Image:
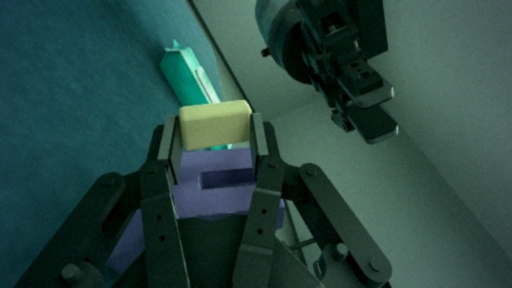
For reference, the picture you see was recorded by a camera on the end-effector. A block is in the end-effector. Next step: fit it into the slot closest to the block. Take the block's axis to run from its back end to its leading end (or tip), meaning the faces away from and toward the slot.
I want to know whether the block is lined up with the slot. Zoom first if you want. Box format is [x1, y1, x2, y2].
[120, 70, 280, 230]
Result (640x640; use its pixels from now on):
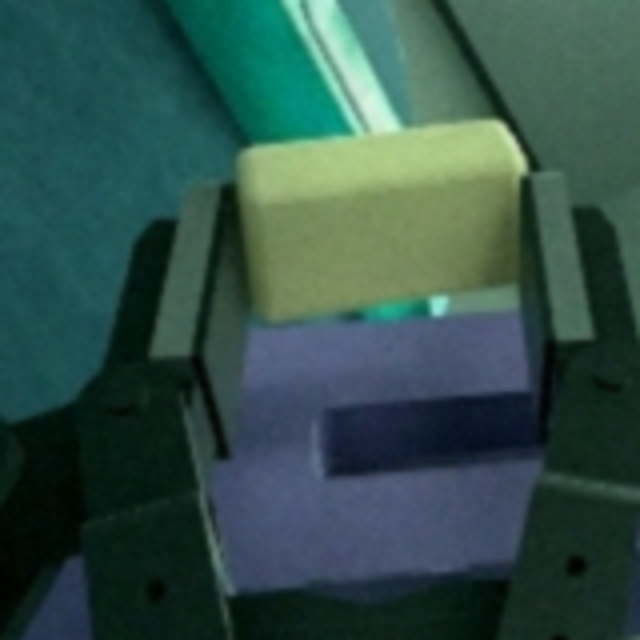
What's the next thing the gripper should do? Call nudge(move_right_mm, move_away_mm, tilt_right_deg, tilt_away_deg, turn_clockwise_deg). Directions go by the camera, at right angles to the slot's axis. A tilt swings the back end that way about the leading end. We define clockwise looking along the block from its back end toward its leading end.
nudge(7.1, -6.2, -1, -2, 10)
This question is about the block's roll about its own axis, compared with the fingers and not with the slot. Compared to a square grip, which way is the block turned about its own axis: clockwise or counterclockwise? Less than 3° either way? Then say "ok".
Counterclockwise
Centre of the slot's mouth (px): (443, 431)
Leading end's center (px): (386, 284)
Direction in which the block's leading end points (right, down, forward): [-0.02, 0.82, 0.57]
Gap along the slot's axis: 28.4 mm
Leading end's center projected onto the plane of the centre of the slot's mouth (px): (400, 411)
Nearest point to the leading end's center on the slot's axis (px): (433, 303)
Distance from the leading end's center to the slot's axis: 9.4 mm
